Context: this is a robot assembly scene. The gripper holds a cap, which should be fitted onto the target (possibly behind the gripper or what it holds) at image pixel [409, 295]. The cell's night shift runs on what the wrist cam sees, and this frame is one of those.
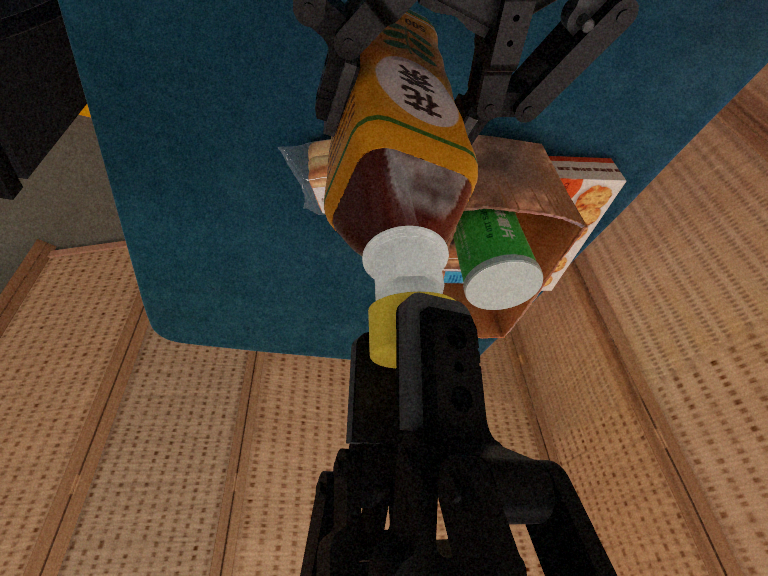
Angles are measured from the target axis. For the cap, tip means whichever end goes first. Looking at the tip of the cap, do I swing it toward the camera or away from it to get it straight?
Away
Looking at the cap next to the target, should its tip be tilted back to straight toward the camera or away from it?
Its tip should be tilted back away from the camera.
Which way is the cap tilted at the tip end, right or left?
Right
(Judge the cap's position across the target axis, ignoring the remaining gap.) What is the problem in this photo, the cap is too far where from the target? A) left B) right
B
